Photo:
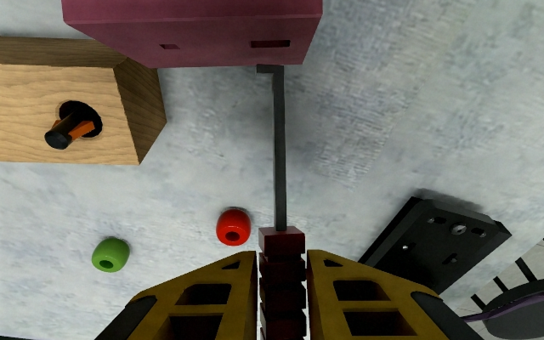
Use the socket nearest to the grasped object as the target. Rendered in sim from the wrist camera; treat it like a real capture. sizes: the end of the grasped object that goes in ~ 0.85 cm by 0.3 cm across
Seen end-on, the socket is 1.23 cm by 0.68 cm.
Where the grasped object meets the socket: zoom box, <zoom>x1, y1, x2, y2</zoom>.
<zoom>210, 10, 380, 180</zoom>
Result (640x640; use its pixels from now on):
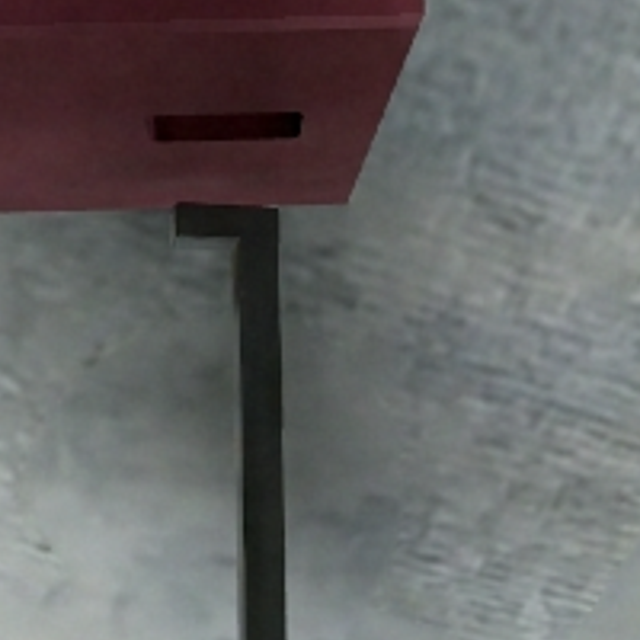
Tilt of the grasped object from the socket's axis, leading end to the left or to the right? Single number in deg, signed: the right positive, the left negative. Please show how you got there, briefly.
Leading end at (224, 209)
30 mm back along its center line: (231, 582)
If it were straight, that would be at (233, 580)
The difference has a component of 2.4 px to the left
At about 12.15 px/mm, that's 2.4 / 12.15 = 0.2 mm
Its rear end leans asin(0.2 / 30) = 0° that way
Answer: 0
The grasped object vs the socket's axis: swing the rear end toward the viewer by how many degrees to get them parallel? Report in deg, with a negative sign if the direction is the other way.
-7
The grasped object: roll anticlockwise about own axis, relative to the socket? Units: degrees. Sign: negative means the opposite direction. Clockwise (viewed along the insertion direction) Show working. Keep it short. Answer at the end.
Across its leading end, its midline runs from (172, 207) to (275, 212)
Matched to the socket, that would run from (171, 211) to (277, 208)
So it's rolled about 11° clockwise
Answer: -11
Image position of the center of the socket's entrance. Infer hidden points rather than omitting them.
(223, 127)
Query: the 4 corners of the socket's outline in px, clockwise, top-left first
(142, 116), (303, 111), (298, 138), (150, 142)
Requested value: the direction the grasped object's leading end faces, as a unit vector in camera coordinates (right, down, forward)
[-0.02, -1.00, 0.00]
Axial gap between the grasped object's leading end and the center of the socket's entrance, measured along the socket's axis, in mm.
6.3 mm
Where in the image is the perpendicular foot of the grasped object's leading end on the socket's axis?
(225, 209)
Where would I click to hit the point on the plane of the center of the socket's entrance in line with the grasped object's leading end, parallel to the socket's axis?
(222, 128)
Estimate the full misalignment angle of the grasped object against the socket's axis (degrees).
7
